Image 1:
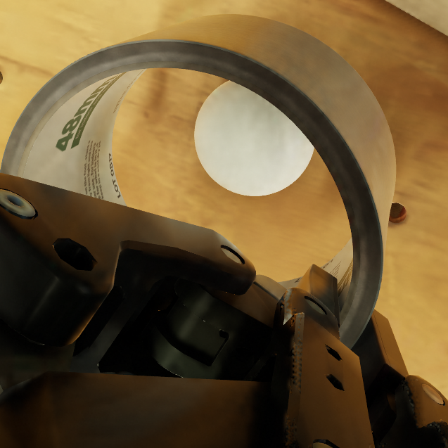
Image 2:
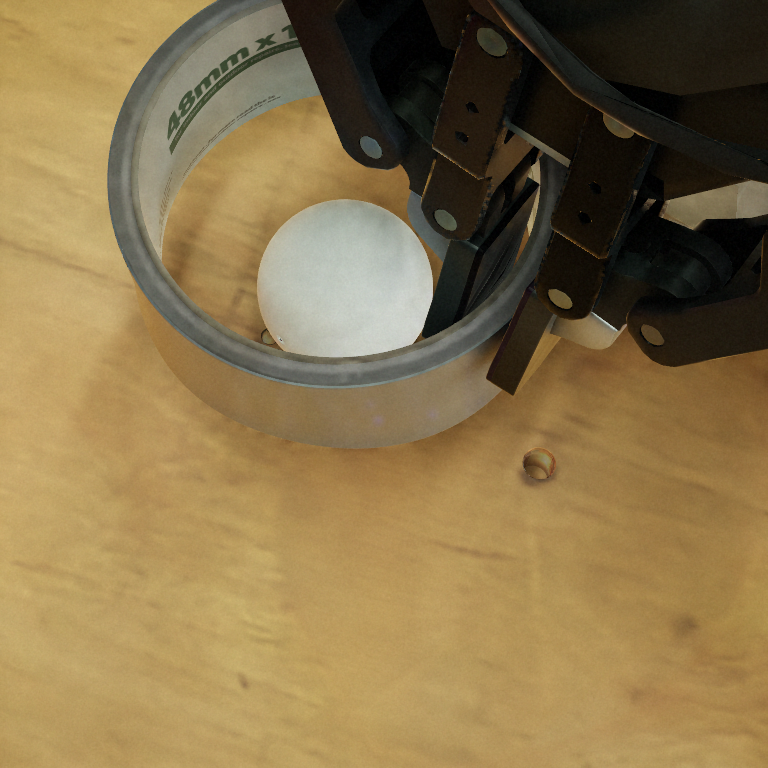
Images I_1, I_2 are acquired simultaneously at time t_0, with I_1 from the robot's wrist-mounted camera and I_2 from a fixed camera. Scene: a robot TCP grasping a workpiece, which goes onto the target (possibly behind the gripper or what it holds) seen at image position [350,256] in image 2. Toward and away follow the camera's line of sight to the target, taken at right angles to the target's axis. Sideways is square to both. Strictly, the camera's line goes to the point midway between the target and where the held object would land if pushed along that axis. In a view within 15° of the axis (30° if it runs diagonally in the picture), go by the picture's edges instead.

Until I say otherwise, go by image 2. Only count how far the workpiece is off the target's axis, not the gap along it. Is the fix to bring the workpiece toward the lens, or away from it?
Away from the lens, 1 mm.
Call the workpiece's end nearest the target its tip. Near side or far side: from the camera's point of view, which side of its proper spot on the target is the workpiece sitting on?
Near side
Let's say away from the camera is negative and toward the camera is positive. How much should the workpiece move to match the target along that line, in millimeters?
-1 mm
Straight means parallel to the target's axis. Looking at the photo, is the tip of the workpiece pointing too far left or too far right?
It's pointing too far right.
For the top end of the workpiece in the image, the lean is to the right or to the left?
left
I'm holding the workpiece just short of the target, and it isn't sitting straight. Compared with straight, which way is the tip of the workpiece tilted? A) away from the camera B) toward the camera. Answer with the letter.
A
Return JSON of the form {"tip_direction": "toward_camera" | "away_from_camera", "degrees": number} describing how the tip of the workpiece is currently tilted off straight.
{"tip_direction": "away_from_camera", "degrees": 2}
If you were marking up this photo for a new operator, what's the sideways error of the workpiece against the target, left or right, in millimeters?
Left, 1 mm
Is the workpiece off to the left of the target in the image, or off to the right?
It's off to the left.
